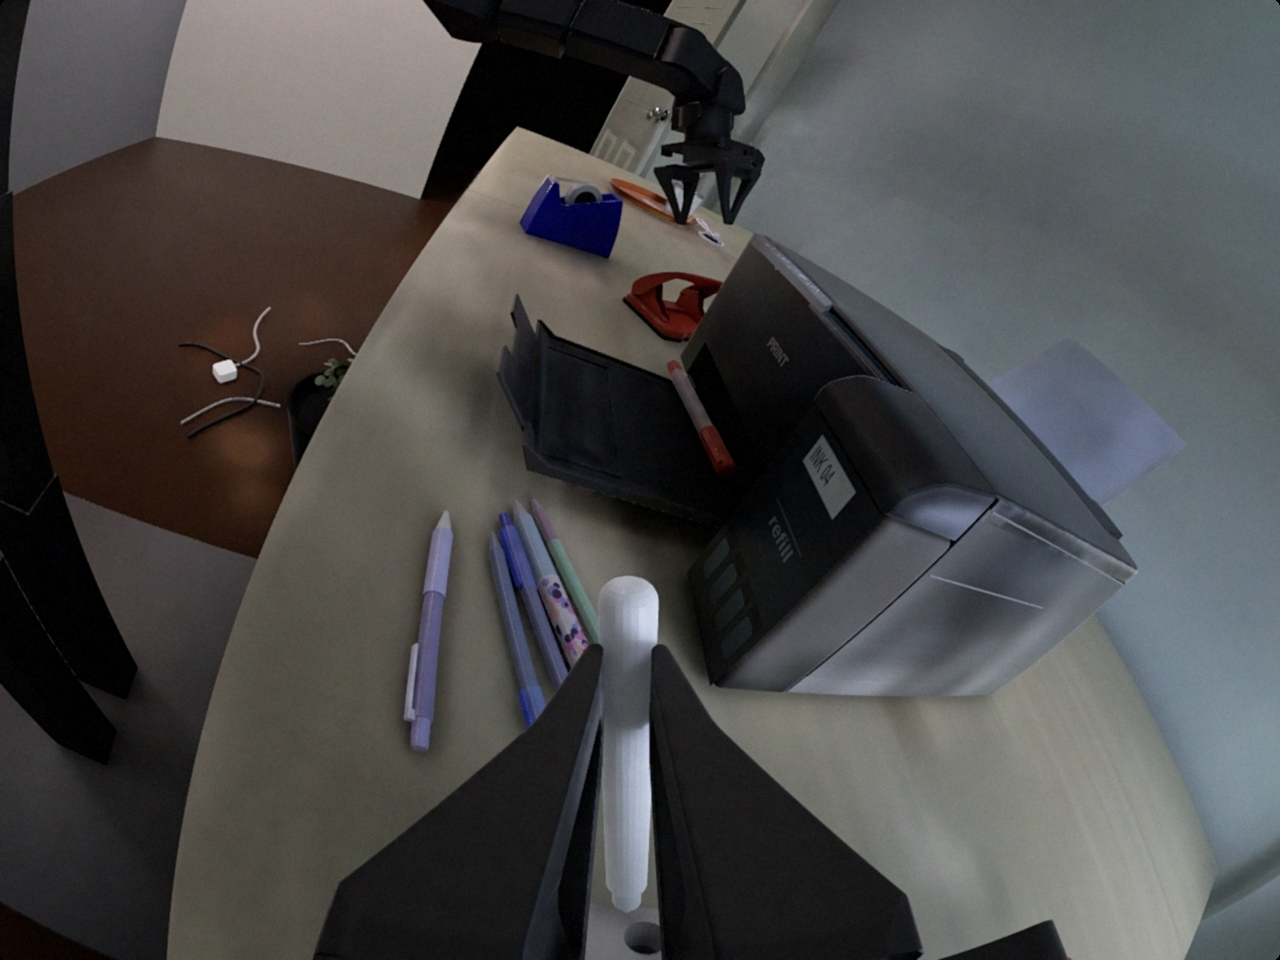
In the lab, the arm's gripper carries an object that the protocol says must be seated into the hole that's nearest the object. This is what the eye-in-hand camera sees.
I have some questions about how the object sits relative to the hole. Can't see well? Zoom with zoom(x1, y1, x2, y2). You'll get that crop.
zoom(550, 790, 720, 960)
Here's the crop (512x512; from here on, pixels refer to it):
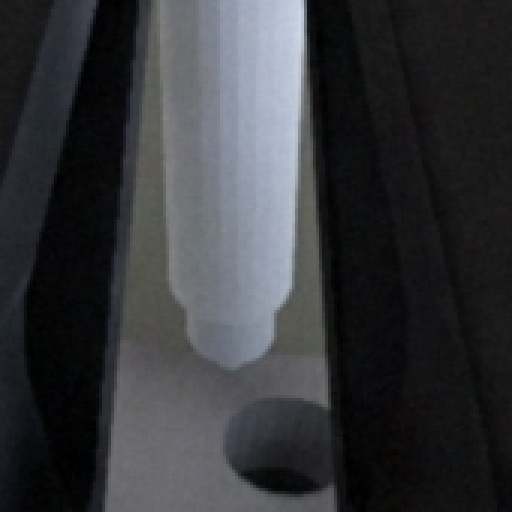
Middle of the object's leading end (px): [230, 364]

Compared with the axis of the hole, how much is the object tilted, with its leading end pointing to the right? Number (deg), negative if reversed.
+4.2

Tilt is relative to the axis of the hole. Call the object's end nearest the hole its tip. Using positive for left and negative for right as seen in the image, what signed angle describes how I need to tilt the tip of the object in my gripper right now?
4.2°

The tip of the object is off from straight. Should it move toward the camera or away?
toward

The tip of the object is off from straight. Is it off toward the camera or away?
away

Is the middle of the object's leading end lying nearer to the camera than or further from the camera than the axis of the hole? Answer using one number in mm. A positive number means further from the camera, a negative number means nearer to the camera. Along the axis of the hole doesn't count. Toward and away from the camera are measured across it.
+8.7

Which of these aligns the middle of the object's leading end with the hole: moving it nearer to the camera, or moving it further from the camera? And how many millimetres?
8.7 mm nearer
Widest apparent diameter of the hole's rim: 133 px
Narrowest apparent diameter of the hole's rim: 99 px

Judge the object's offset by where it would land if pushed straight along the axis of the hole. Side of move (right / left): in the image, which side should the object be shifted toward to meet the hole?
Right

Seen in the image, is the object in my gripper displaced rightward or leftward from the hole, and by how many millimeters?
Leftward, 7.3 mm
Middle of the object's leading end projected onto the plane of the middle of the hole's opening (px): [229, 371]
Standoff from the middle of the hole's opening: 1.4 mm
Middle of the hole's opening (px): [288, 445]
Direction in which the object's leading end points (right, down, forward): [-0.02, 0.97, 0.25]
